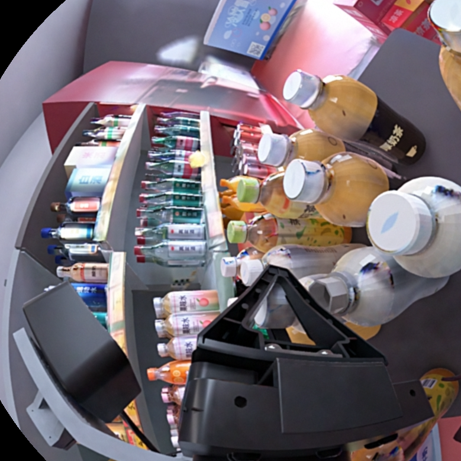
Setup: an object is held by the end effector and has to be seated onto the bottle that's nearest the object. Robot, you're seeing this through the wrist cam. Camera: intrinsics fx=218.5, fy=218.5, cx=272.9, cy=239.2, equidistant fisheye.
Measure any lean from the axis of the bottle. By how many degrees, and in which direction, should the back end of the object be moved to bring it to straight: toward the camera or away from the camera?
6°, toward the camera

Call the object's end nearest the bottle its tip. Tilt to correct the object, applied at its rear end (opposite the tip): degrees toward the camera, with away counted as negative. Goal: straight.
6°

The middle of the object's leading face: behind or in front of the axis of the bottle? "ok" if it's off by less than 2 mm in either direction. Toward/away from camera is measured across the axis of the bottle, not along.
behind

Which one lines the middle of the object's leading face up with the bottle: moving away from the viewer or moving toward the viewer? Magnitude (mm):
toward, 3.9 mm
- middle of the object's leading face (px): (286,303)
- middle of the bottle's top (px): (318,298)
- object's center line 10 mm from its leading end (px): (271,303)
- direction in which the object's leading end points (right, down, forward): [0.93, 0.12, 0.36]
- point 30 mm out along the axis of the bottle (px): (280,304)
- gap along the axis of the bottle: 23.2 mm
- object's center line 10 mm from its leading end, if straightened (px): (272,305)
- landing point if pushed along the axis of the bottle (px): (315,298)
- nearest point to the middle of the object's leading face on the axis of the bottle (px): (290,303)
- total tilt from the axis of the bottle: 11°
